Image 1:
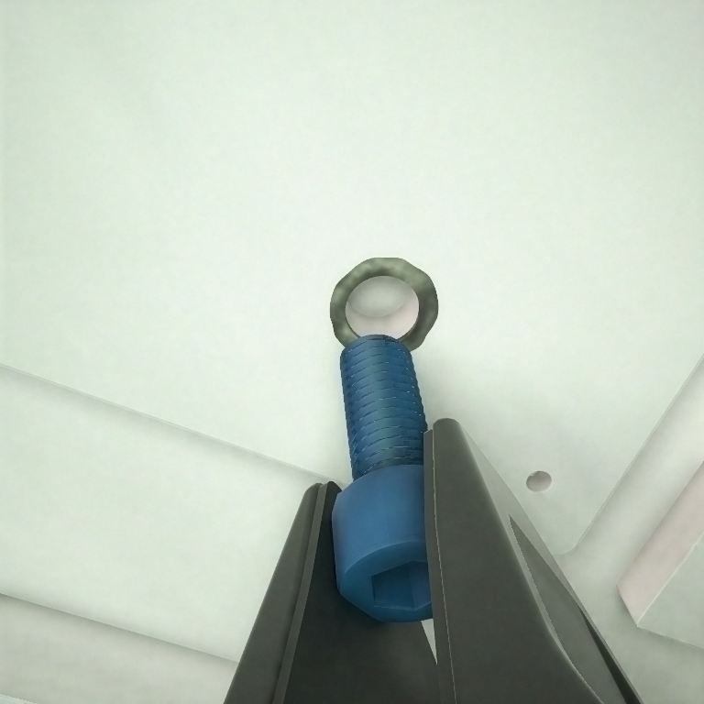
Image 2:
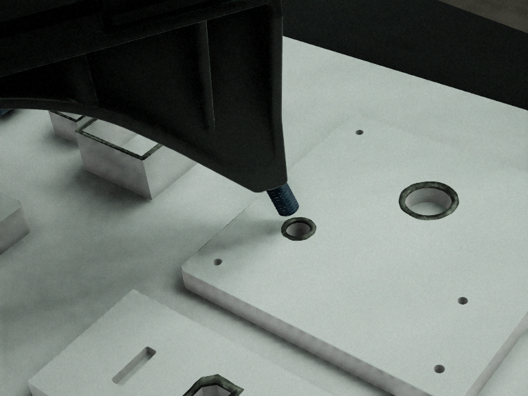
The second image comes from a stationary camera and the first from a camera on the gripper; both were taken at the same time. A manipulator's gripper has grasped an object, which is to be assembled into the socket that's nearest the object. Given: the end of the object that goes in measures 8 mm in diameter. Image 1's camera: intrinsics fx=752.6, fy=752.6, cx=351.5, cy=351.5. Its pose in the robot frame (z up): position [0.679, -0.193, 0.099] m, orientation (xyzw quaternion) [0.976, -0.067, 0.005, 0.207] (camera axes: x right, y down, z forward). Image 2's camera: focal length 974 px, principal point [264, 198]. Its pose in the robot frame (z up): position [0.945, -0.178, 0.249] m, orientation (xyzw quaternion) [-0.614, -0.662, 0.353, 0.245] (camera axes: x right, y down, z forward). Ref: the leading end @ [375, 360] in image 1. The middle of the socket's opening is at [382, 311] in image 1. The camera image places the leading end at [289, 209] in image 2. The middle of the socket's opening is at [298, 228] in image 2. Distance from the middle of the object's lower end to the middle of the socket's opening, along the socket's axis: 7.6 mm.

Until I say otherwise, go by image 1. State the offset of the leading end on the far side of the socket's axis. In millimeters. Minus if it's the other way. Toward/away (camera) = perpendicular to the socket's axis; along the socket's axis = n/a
3

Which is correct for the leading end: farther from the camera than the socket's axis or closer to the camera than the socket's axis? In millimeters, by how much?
3 mm farther

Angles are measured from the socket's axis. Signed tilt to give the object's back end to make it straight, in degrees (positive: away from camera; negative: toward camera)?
-17.5°

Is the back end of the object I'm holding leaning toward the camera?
No.

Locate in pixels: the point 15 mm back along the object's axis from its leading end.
[392, 463]

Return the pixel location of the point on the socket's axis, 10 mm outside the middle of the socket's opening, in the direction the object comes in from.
[389, 344]

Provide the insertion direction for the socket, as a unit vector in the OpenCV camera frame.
[-0.04, -0.40, 0.91]

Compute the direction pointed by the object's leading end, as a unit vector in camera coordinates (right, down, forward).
[-0.09, -0.65, 0.75]

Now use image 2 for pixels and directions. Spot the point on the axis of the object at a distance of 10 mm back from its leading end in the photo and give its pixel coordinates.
[278, 189]

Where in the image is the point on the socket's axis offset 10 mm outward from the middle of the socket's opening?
[295, 207]

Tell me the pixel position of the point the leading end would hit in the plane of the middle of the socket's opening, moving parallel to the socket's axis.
[290, 225]

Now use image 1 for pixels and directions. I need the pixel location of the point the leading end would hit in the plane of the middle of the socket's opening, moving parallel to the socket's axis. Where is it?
[371, 334]
